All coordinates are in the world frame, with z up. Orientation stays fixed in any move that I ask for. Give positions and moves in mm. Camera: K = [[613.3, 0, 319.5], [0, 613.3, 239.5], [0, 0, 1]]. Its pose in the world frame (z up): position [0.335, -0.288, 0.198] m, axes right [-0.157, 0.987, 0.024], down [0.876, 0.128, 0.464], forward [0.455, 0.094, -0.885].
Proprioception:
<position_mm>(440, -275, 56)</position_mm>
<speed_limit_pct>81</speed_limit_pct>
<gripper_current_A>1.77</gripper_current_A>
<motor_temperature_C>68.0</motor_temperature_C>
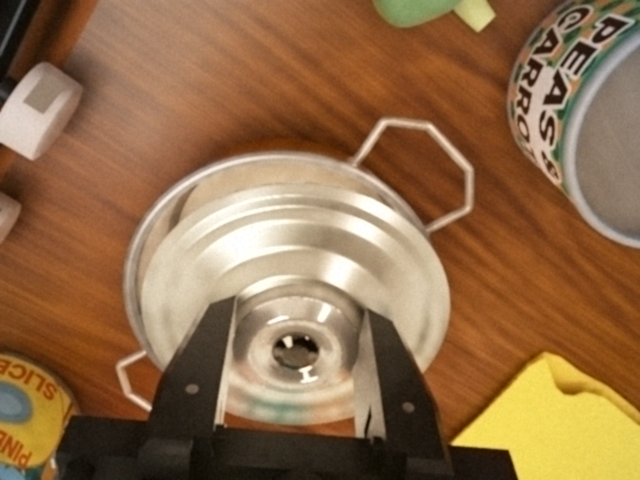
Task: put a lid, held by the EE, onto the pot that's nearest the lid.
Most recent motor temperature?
68.0 C
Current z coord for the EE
56 mm
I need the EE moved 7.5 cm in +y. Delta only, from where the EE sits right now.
(0, 75, 0)
